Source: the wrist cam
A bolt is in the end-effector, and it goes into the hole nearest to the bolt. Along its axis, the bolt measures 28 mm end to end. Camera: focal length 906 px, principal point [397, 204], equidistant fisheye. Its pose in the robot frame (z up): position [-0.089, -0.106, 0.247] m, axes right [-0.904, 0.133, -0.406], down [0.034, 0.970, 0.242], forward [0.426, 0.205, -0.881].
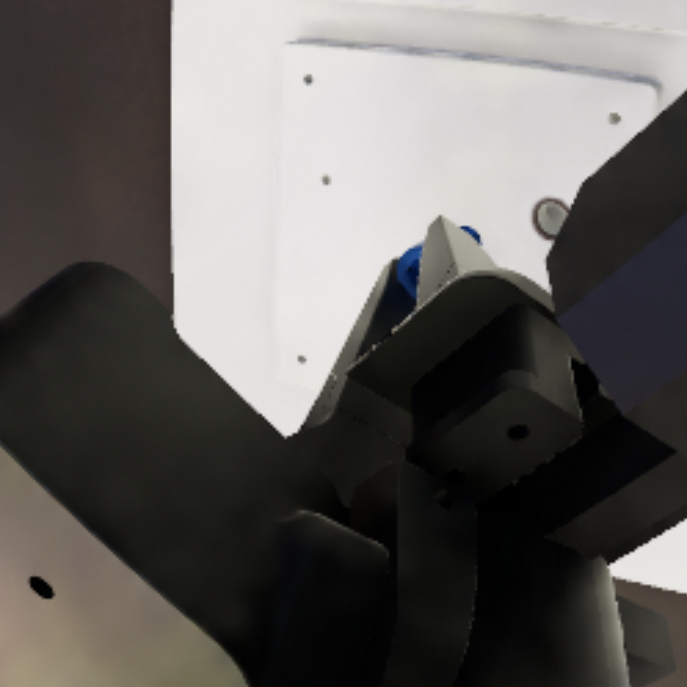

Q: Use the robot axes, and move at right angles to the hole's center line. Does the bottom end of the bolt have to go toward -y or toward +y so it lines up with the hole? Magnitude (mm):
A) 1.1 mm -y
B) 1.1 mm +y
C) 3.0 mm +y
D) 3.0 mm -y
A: C
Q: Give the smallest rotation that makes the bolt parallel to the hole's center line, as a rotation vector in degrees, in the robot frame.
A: [-1, 0, 0]
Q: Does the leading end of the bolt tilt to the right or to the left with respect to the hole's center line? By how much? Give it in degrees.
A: Hard to tell from this view: probably between 37° left and 22° right. A closer look or another angle would help.
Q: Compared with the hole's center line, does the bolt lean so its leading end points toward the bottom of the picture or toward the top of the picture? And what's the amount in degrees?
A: Unclear from this view: somewhere between 12° up and 47° down. I'd look again from closer, or from another side.
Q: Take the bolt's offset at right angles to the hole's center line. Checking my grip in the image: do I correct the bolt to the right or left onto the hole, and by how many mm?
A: Right, 14.0 mm
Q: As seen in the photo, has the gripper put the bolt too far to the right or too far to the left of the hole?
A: It has put it too far to the left.
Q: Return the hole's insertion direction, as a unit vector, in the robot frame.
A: [0.00, 0.00, -1.00]
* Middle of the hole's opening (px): [552, 219]
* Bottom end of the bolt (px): [467, 240]
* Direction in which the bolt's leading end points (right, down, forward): [0.42, -0.22, 0.88]
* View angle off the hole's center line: 21°
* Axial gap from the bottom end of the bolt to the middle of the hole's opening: 30.1 mm
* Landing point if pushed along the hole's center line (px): [503, 210]
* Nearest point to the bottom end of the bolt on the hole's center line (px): [521, 251]
